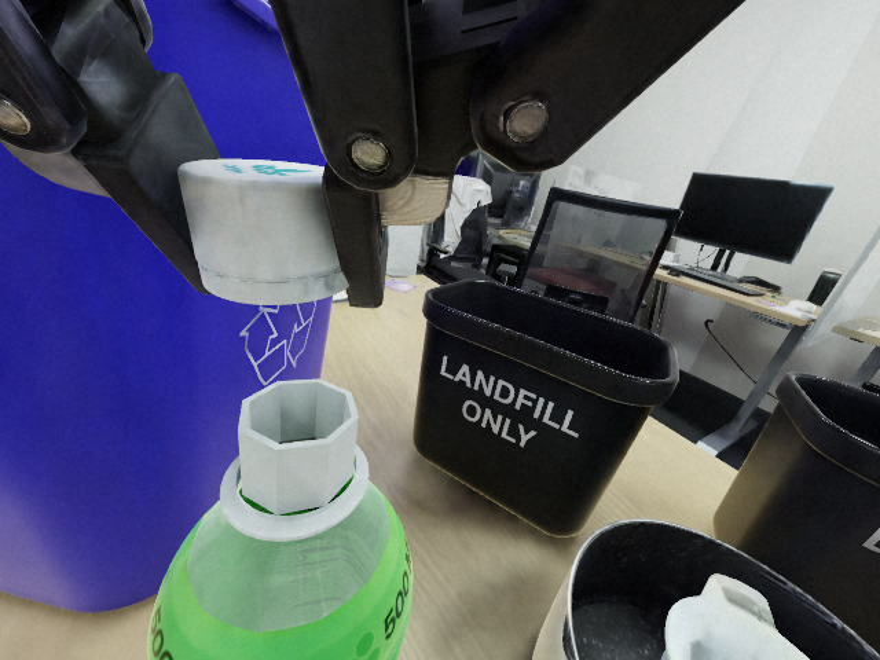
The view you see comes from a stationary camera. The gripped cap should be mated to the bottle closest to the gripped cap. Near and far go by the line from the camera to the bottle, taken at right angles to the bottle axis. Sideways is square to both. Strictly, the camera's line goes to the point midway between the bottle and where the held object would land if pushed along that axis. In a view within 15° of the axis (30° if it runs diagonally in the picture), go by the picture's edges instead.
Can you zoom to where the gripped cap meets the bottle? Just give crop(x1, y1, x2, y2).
crop(0, 20, 500, 520)
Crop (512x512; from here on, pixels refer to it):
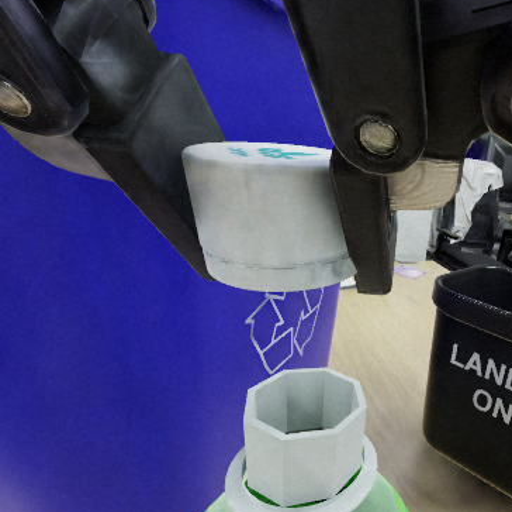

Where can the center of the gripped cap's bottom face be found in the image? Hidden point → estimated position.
x=291, y=261

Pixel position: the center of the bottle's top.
x=308, y=398

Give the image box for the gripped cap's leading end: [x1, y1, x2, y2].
[207, 238, 364, 293]

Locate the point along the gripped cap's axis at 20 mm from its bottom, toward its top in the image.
x=279, y=157

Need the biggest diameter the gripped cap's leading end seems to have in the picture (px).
156 px

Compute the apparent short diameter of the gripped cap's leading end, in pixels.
54 px

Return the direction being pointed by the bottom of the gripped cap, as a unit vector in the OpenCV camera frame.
[-0.10, 0.86, 0.49]

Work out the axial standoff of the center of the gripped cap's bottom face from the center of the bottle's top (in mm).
25.4 mm

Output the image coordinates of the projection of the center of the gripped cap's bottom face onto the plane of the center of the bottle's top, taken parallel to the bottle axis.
x=291, y=365

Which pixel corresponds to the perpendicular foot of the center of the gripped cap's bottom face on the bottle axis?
x=310, y=284

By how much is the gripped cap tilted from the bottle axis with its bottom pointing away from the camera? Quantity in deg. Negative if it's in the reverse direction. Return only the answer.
4

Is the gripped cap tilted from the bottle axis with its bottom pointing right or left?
Right

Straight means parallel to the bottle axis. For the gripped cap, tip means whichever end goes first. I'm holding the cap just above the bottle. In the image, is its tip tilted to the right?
Yes

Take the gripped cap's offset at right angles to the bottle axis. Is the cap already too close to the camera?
No
